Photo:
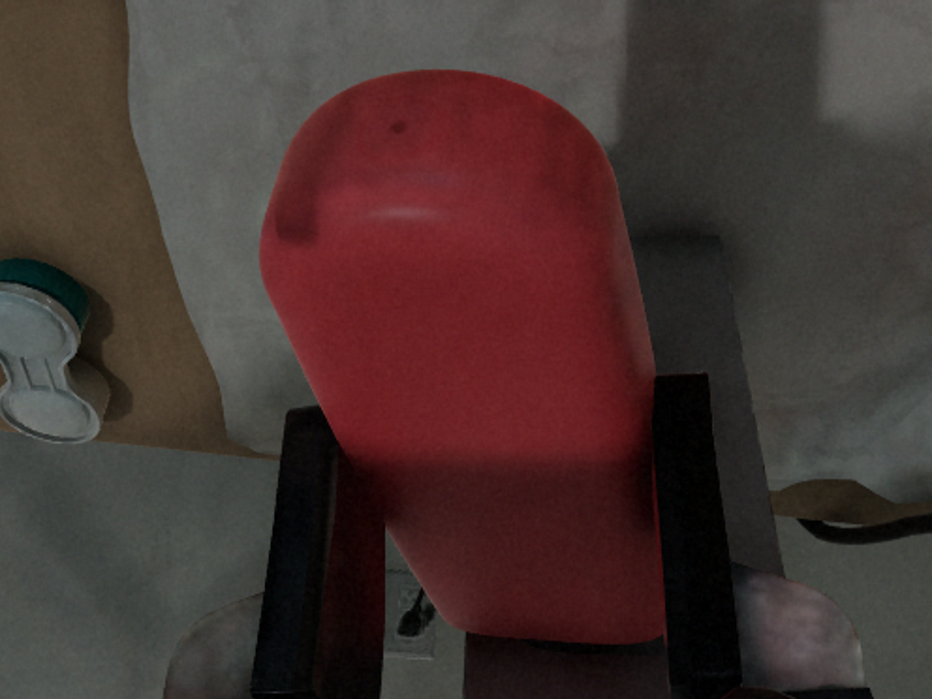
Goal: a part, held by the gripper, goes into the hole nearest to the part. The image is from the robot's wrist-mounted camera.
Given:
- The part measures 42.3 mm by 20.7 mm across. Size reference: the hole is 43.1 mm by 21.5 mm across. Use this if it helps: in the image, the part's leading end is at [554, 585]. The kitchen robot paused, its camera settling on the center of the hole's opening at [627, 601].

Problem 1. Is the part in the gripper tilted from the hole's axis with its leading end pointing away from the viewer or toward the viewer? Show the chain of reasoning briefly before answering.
Leading end at [554, 585]
50 mm back along its center line: [508, 450]
If it were straight, that would be at [565, 409]
The difference has a component of 42.6 px toward the viewer
At about 5.88 px/mm, that's 42.6 / 5.88 = 7.2 mm
Its rear end leans asin(7.2 / 50) = 8° that way, so its leading end points away from the viewer
Answer: Away

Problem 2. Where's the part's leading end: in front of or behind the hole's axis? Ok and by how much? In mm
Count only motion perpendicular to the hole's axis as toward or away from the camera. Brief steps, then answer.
Leading end at [554, 585], hole at [627, 601]
Gap along the axis ≈ 8.0 mm
Pushed straight in, it lands at [552, 605]
Its miss has a component of 15.9 px toward the viewer
Scale that way ≈ 4.8 px/mm
Offset = 15.9 / 4.8 = 3.3 mm
Answer: 3.3 mm in front

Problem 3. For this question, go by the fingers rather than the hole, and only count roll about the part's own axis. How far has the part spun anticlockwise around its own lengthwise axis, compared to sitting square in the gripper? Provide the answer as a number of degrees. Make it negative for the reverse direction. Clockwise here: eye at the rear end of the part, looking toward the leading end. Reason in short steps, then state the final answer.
Across its leading end, its midline runs from [441, 579] to [674, 592]
Square in the fingers, that would run from [439, 592] to [674, 578]
So it's rolled about 7° clockwise
Answer: -7

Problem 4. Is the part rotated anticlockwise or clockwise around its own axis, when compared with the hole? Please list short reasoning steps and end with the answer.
Across its leading end, its midline runs from [441, 579] to [674, 592]
Matched to the hole, that would run from [439, 591] to [674, 579]
So it's rolled about 7° clockwise
Answer: Clockwise

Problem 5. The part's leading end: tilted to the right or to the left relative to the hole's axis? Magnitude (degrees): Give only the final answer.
8° right

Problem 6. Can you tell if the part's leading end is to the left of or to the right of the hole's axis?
Left

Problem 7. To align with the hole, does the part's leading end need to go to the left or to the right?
Right
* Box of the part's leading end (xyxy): [438, 531, 674, 644]
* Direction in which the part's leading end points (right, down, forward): [0.20, 0.49, 0.85]
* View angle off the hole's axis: 28°
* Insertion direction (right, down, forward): [0.04, 0.60, 0.80]
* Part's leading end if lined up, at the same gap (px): [631, 580]
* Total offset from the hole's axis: 13.9 mm
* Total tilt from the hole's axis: 11°
